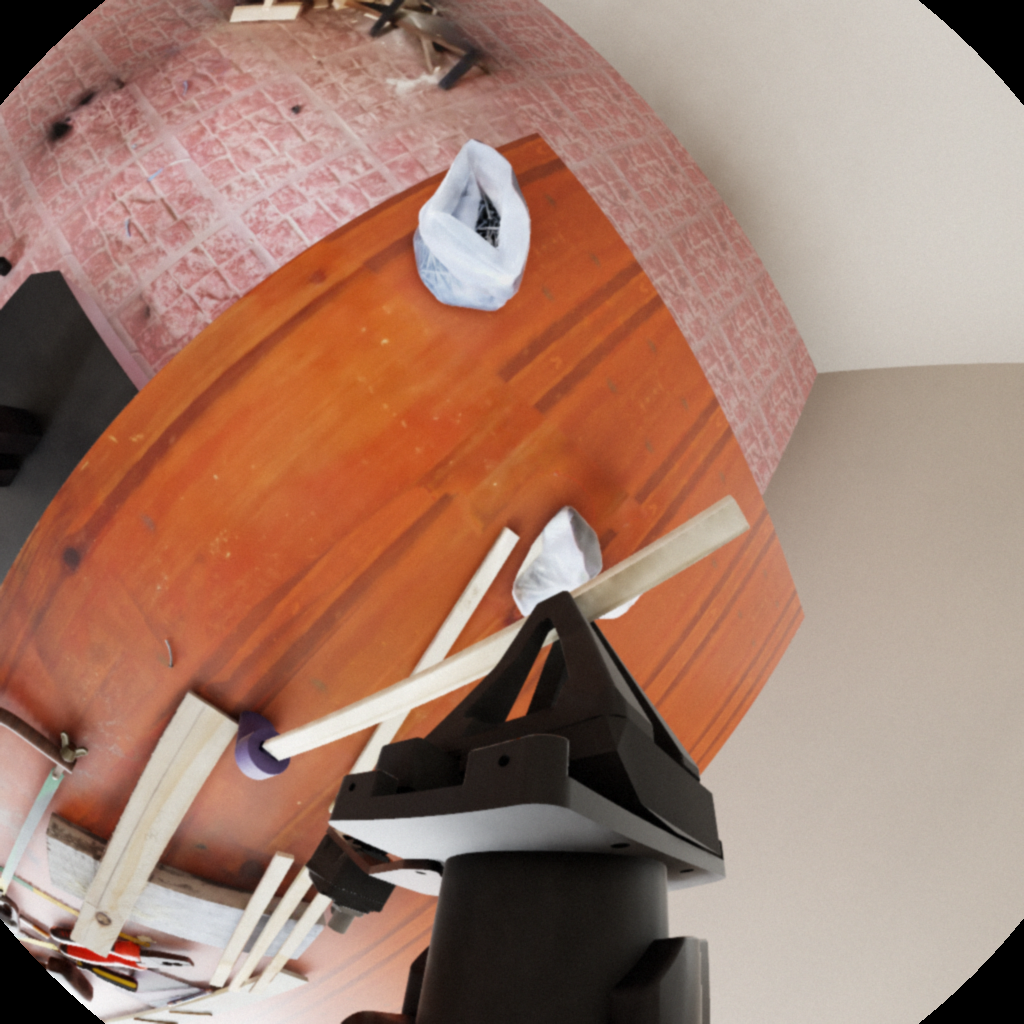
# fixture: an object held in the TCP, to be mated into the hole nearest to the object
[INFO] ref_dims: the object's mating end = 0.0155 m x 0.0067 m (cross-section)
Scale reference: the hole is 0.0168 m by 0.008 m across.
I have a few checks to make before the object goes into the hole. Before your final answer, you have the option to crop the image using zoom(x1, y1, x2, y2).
zoom(240, 700, 340, 800)
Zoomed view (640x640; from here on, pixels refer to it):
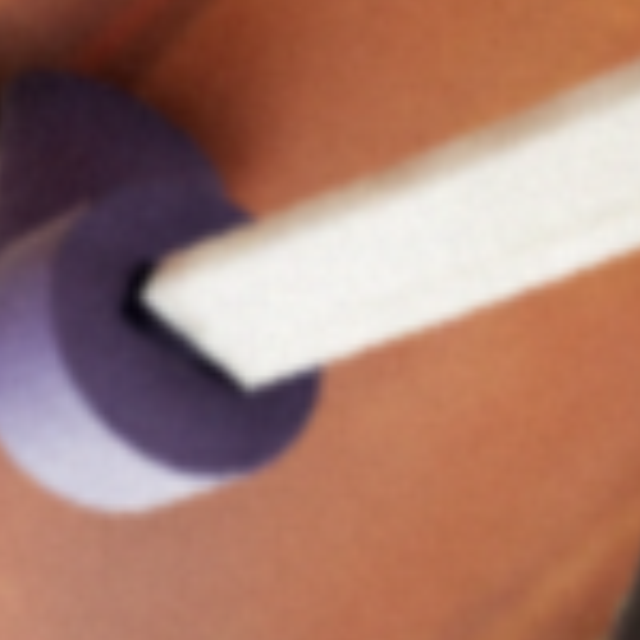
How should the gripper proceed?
Twist the object 9 degrees counterclockwise, as seen from its rear end. Then slide it straight in.
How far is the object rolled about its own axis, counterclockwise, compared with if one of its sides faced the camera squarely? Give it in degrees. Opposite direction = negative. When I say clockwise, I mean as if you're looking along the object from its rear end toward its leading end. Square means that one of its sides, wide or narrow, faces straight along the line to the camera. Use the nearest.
30
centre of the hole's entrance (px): [191, 327]
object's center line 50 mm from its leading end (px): [440, 230]
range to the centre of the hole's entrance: 33.7 cm
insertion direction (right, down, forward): [-0.78, 0.54, 0.31]
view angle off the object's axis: 30 degrees
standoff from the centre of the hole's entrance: 4.1 mm
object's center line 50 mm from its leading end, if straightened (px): [433, 221]
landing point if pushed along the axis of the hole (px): [189, 330]
